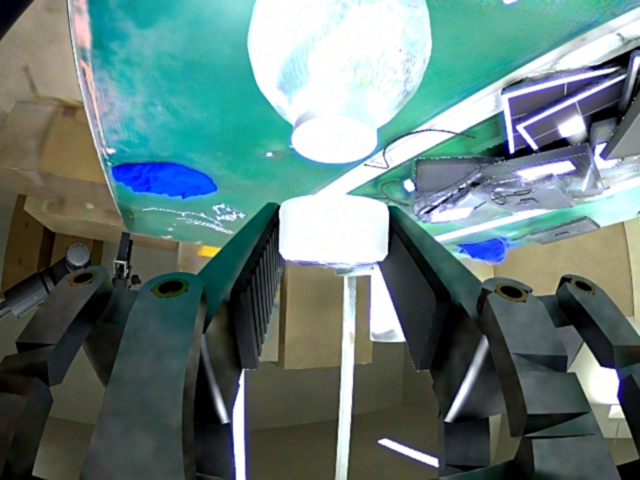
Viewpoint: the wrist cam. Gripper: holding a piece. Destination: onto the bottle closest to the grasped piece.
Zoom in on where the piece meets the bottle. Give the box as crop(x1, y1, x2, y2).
crop(190, 70, 440, 320)
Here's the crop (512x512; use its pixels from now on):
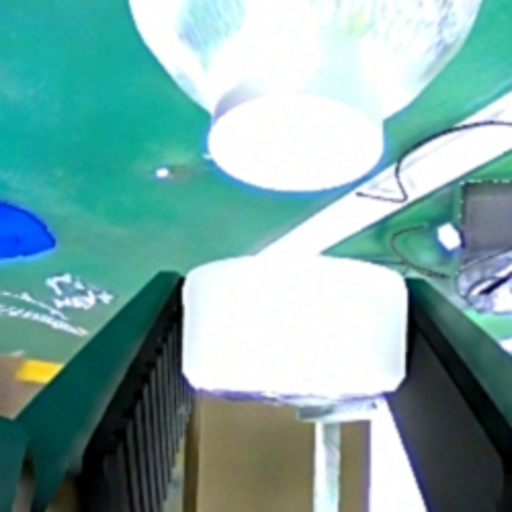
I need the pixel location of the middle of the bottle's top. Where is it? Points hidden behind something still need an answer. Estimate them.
(295, 148)
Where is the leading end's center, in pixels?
(295, 282)
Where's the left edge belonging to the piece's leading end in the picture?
(185, 281)
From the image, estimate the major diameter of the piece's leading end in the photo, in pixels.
222 px
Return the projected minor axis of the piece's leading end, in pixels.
48 px
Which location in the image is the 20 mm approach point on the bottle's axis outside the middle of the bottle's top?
(294, 253)
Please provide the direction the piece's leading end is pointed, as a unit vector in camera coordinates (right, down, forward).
[0.03, -0.99, 0.11]
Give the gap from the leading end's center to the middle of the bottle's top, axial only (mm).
24.1 mm
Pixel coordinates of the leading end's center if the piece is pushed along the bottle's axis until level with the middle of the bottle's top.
(297, 156)
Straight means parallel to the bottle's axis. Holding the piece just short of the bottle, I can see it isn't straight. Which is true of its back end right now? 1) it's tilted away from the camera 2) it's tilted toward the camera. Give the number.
1
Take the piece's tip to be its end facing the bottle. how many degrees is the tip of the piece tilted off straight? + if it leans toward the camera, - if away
+8°
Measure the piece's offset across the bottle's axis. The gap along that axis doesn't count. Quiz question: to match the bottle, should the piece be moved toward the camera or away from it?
Toward it
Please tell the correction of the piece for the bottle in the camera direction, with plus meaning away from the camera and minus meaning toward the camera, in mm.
-2.5 mm
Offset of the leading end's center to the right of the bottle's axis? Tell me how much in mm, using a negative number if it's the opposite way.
0.3
